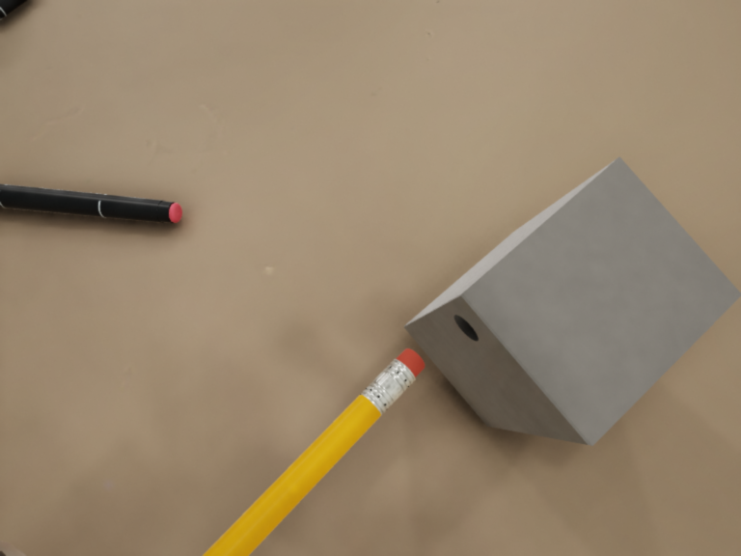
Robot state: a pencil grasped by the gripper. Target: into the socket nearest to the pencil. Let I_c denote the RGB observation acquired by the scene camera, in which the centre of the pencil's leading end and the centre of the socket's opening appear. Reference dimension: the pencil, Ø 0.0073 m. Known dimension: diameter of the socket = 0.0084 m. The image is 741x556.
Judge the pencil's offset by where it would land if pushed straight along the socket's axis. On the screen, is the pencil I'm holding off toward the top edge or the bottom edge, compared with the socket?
top
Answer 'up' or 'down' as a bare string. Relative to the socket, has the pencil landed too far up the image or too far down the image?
up
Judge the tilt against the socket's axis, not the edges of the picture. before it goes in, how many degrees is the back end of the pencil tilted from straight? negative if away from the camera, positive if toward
+5.8°
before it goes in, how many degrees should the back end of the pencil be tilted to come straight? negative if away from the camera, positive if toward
-5.8°
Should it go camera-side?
Yes.
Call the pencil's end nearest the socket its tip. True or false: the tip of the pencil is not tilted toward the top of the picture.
False
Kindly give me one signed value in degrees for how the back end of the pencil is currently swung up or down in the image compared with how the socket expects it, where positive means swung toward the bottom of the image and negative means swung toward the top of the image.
+4.5°
